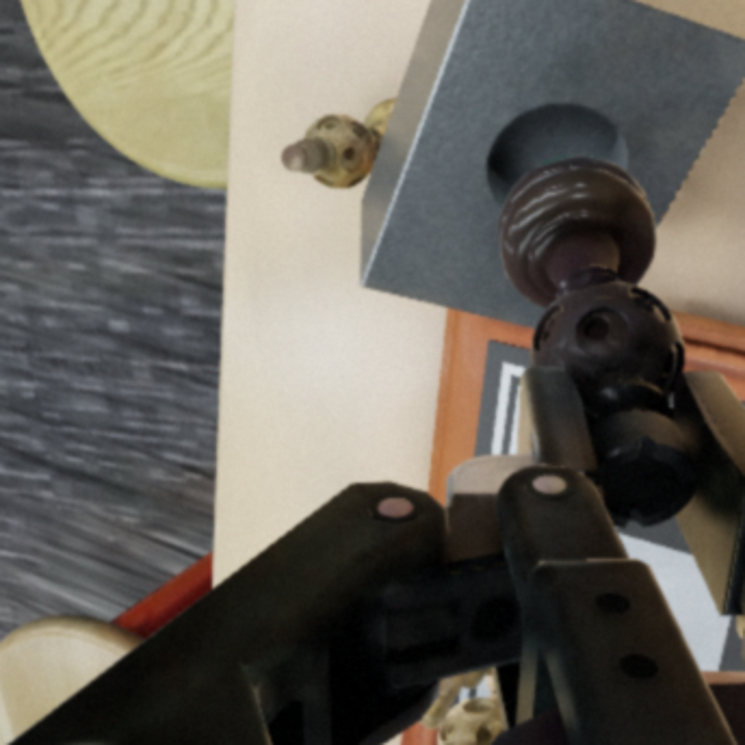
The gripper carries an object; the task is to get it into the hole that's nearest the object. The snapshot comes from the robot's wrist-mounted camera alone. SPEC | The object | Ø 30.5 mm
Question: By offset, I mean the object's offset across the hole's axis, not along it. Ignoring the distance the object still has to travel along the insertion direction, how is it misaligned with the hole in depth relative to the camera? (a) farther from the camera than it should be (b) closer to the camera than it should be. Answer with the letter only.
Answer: b
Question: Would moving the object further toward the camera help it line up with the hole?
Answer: No
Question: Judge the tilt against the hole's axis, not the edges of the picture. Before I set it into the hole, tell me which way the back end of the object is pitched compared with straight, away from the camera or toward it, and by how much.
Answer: Toward the camera by 6°
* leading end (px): (572, 222)
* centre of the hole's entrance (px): (556, 167)
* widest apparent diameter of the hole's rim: 143 px
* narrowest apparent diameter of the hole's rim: 120 px
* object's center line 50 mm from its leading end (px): (610, 373)
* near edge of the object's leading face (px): (557, 154)
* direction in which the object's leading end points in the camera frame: [-0.05, -0.64, 0.76]
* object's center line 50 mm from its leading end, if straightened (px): (611, 398)
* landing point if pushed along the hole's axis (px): (556, 149)
